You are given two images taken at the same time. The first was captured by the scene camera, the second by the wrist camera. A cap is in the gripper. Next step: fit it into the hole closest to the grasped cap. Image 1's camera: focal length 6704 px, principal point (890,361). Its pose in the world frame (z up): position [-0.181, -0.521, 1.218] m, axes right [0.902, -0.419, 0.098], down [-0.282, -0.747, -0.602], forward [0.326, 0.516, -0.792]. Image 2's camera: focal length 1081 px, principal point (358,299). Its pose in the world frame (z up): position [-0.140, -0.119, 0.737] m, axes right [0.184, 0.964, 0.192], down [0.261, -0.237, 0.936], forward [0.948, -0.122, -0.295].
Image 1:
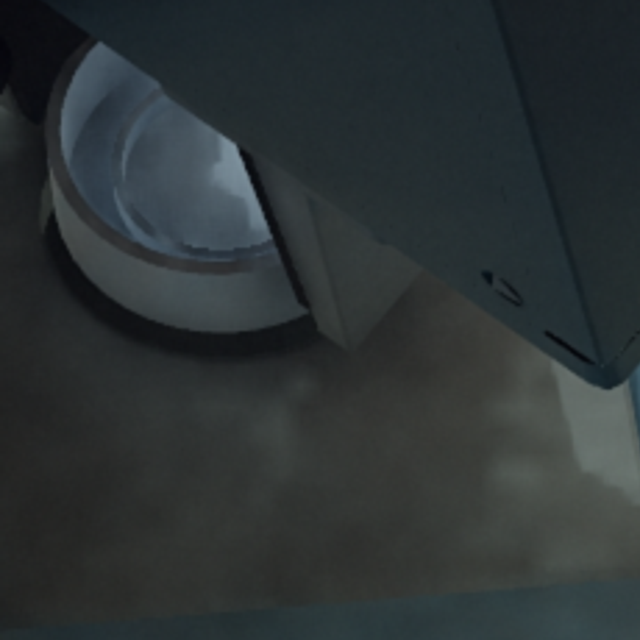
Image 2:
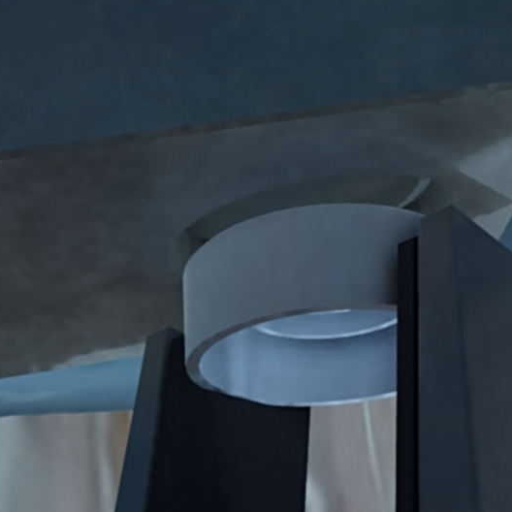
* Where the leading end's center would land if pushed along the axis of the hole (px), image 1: (225,210)
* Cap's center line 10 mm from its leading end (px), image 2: (333,344)
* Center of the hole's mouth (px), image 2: (317,239)
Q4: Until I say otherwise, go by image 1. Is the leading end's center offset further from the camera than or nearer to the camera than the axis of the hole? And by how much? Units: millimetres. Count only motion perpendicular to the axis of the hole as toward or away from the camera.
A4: 1 mm further
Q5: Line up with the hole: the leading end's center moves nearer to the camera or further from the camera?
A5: Nearer
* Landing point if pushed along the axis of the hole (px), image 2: (321,240)
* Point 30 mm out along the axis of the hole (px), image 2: (365,485)
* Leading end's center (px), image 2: (327,266)
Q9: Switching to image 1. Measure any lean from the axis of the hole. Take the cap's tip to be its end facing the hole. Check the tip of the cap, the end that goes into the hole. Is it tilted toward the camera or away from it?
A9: Away from it
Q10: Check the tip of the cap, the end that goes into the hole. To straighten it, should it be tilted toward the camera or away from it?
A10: Toward the camera
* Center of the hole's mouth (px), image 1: (220,215)
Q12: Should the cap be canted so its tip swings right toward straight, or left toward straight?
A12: Left
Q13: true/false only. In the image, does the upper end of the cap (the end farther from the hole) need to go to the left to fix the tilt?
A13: false
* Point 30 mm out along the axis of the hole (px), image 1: (226,22)
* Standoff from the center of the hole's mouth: 3 mm
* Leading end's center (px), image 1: (226,189)
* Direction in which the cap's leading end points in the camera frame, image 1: [-0.04, 0.50, 0.86]
